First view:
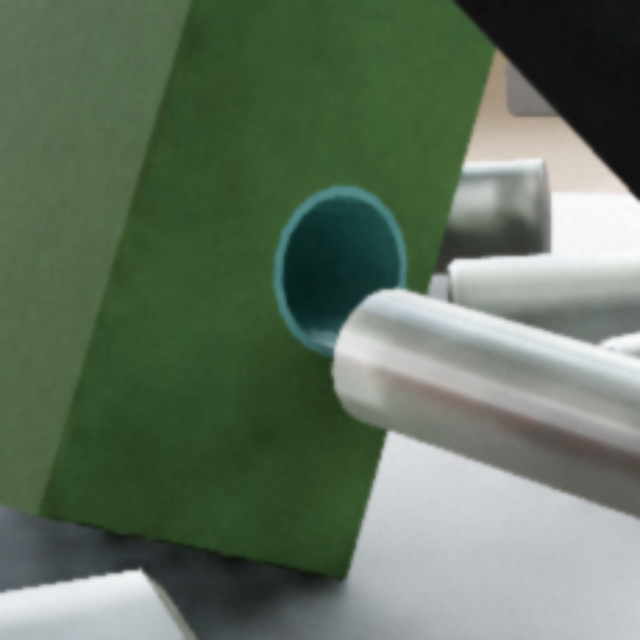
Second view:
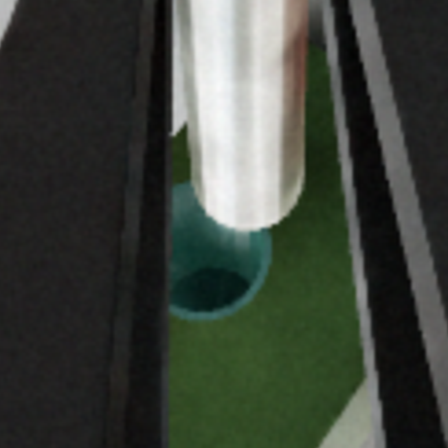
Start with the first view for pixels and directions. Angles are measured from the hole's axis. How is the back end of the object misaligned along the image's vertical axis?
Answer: Tilted down

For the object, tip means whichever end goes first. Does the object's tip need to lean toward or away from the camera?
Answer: It needs to lean away from the camera.

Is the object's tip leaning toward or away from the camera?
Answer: It's leaning toward the camera.

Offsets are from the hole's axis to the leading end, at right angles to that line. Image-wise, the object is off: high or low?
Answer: Low

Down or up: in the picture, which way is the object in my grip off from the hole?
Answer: down

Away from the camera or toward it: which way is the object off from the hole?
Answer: toward

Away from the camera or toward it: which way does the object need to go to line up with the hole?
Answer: away
